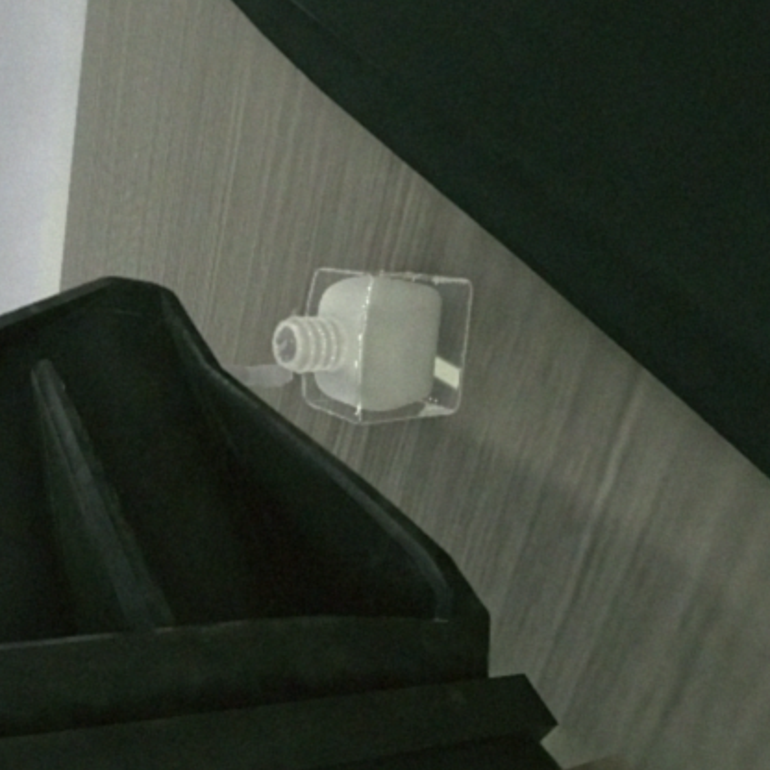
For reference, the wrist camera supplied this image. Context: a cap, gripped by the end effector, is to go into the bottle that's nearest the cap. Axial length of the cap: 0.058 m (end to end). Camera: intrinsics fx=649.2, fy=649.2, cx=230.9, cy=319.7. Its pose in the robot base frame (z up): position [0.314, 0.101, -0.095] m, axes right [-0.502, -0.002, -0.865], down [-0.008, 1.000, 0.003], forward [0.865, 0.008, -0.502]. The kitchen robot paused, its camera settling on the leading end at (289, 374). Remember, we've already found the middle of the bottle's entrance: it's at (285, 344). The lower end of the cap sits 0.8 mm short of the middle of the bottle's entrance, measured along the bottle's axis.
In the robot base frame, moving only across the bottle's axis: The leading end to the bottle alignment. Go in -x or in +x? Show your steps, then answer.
Move down in the image ≈ -6.2 mm, along [-0.08, 1.00, 0.00]
Move away from the camera ≈ 1.9 mm, along [1.00, 0.08, 0.00]
x: -6.2 × -0.08 + 1.9 × 1.0 = 2.4 mm
Final answer: +x

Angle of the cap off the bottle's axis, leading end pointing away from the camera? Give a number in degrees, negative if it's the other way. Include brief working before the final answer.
If it were straight, the cap would be seen about 55° from end-on
It's seen about 50° from end-on
Its back end leans 55 - 50 = 5° towards the camera, so its leading end points away from the camera
Final answer: 5

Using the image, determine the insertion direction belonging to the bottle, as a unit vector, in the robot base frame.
[0.00, 0.00, -1.00]

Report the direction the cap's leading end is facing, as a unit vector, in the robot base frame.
[0.08, 0.03, -1.00]

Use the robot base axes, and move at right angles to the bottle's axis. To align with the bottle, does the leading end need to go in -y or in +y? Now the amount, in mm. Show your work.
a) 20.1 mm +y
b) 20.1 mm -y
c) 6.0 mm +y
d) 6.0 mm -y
Move down in the image ≈ -6.2 mm, along [-0.08, 1.00, 0.00]
Move away from the camera ≈ 1.9 mm, along [1.00, 0.08, 0.00]
y: -6.2 × 1.0 + 1.9 × 0.08 = -6.0 mm
Final answer: d
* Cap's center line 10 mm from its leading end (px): (249, 375)
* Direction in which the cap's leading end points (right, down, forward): [0.82, 0.03, 0.57]
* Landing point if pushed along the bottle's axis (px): (292, 374)
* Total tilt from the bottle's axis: 5°
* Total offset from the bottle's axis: 6.5 mm
